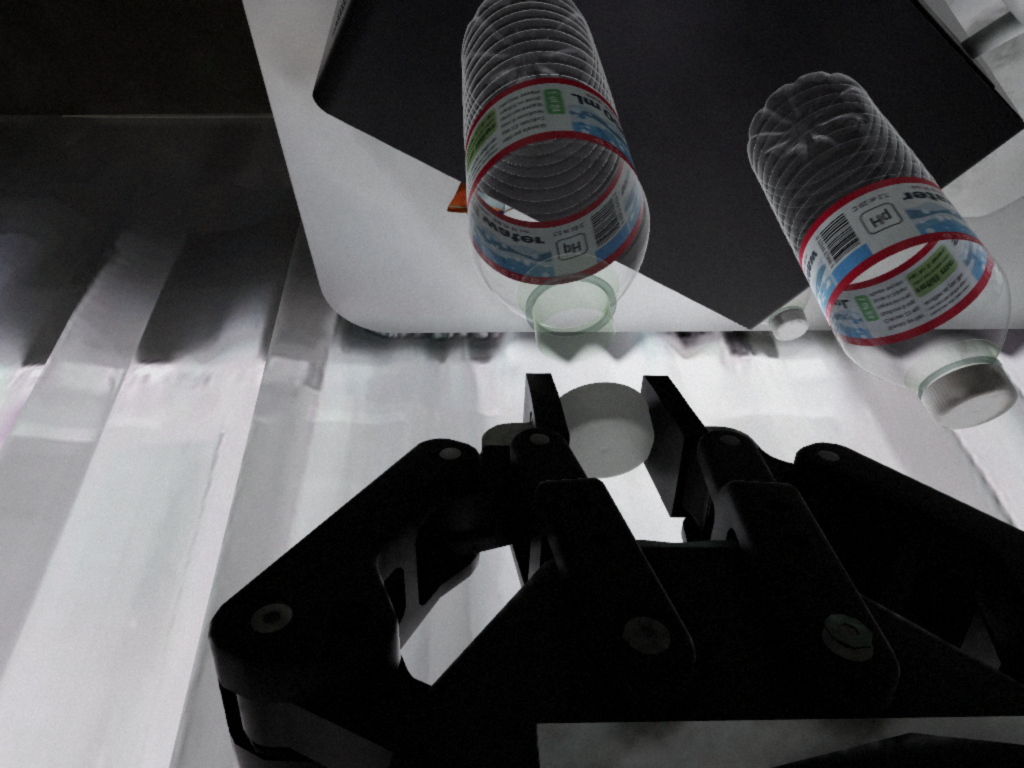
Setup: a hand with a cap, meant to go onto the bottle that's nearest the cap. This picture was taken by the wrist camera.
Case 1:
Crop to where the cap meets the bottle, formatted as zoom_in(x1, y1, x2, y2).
zoom_in(430, 200, 700, 470)
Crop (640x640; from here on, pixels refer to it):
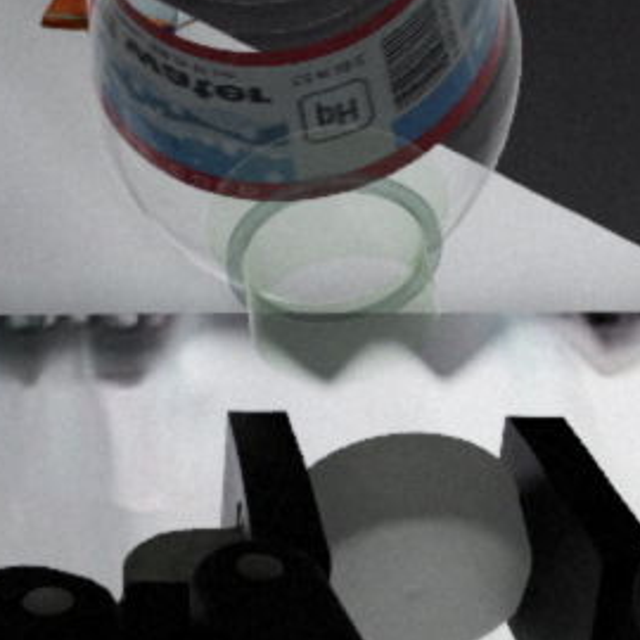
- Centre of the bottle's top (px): [334, 261]
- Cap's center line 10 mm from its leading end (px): [410, 584]
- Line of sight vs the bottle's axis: 46 degrees
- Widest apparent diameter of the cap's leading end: 242 px
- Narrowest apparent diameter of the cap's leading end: 155 px
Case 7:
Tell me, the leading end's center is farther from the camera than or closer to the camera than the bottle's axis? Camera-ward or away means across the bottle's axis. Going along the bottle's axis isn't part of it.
Farther
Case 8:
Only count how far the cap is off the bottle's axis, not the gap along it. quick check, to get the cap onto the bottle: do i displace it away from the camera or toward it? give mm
toward the camera, 1.9 mm
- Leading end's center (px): [397, 516]
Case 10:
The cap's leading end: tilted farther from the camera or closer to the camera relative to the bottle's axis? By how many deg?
7 degrees farther
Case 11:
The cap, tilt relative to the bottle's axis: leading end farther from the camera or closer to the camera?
Farther
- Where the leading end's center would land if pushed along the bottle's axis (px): [354, 267]
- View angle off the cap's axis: 50 degrees
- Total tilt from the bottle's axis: 7 degrees
